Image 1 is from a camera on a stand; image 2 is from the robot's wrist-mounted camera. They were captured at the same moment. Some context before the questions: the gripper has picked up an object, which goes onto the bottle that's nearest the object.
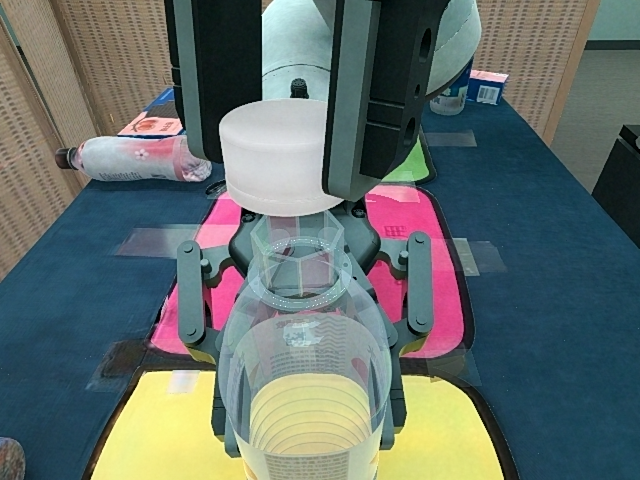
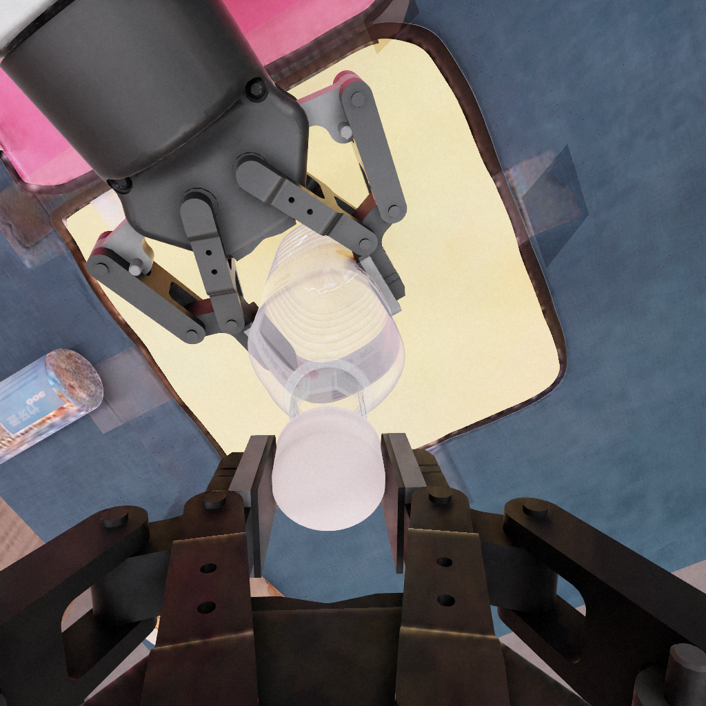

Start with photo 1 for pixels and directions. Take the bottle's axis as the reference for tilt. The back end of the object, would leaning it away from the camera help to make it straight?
No
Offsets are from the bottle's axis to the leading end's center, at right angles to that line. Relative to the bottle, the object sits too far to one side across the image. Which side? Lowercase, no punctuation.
left
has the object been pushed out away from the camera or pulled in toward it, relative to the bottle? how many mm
pulled in toward the camera, 1 mm
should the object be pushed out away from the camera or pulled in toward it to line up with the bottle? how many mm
pushed out away from the camera, 1 mm
